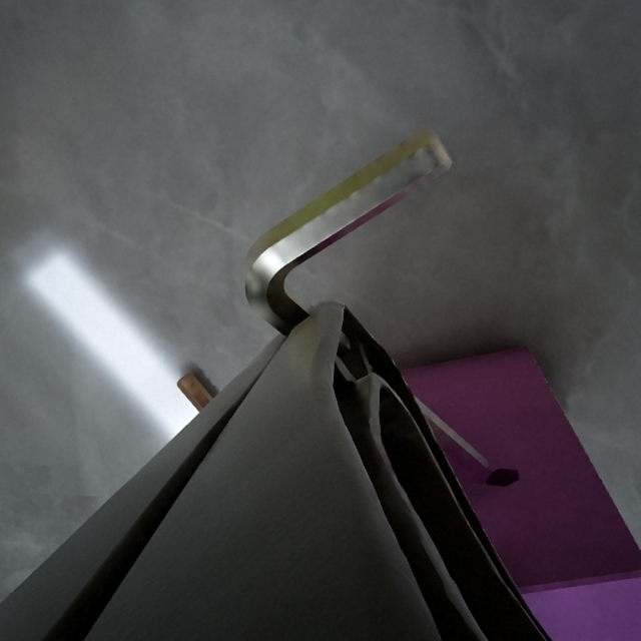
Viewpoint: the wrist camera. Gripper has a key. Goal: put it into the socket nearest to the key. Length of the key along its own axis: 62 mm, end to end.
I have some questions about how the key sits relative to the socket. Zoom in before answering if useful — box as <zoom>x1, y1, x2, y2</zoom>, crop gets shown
<zoom>370, 340, 590, 560</zoom>
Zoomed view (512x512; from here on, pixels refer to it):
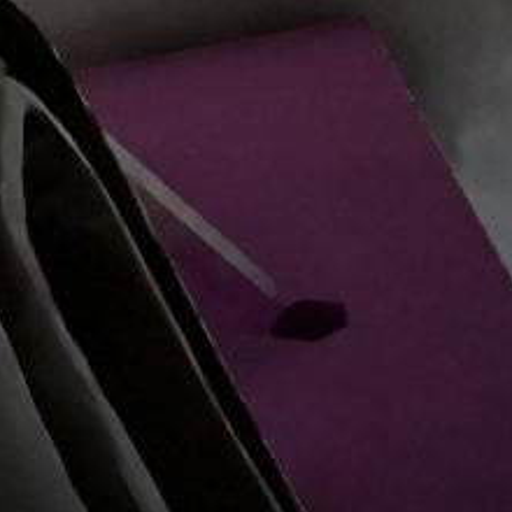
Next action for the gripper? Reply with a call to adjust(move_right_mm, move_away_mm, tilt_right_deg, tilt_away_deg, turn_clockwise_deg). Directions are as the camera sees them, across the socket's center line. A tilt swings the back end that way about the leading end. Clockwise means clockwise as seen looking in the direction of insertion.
adjust(3.4, 4.3, 17, 37, 0)
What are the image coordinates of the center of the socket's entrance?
(308, 320)
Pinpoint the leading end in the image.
(255, 310)
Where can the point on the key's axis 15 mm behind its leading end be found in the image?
(161, 227)
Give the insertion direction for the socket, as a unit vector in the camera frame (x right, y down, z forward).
[0.23, 0.93, 0.27]
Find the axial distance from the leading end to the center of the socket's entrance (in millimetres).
3.8 mm
